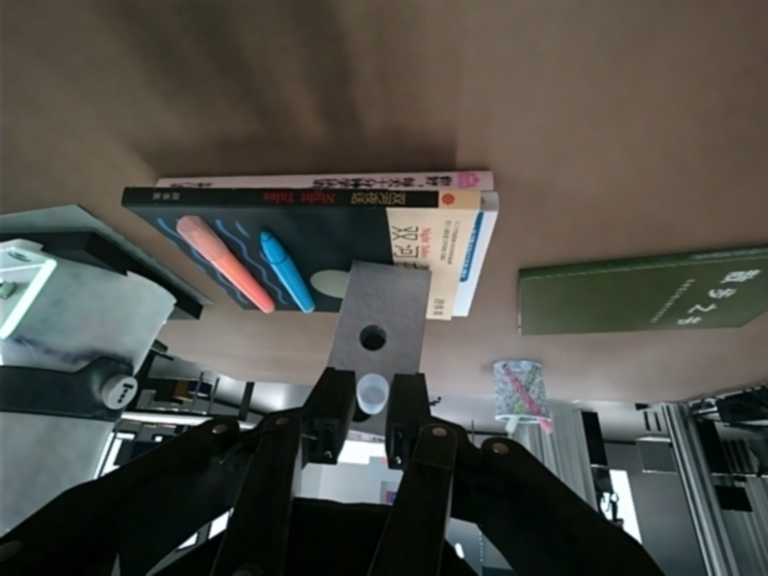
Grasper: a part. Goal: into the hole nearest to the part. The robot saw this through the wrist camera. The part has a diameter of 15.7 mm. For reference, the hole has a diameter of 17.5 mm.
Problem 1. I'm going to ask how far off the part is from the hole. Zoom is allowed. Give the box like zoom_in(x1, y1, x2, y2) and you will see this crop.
zoom_in(320, 350, 430, 460)
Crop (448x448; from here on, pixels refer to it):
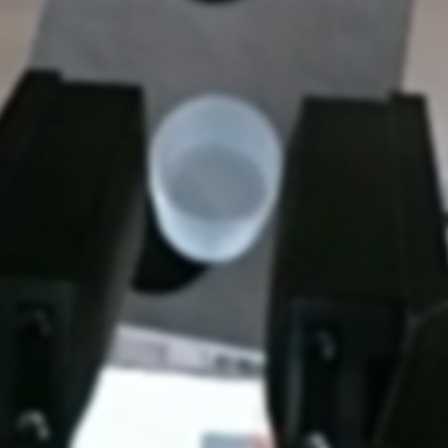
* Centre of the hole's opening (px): (158, 230)
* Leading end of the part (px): (212, 201)
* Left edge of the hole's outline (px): (98, 230)
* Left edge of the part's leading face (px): (156, 201)
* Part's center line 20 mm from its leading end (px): (214, 177)

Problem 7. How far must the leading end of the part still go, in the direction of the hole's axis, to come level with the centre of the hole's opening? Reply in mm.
Hard to tell from nearly end-on: roughly 1 to 24 mm. A side view would settle it.
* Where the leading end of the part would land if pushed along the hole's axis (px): (218, 215)

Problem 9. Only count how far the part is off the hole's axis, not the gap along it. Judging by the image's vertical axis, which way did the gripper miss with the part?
Up

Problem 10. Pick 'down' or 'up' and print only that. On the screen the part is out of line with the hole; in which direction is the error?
up

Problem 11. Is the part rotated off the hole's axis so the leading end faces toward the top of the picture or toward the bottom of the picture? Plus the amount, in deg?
0°

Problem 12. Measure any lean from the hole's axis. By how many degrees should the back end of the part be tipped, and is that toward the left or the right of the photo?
4°, toward the left.

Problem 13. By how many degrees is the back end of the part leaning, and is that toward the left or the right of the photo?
4°, toward the right.

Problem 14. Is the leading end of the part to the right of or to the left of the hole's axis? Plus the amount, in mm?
8.7 mm right
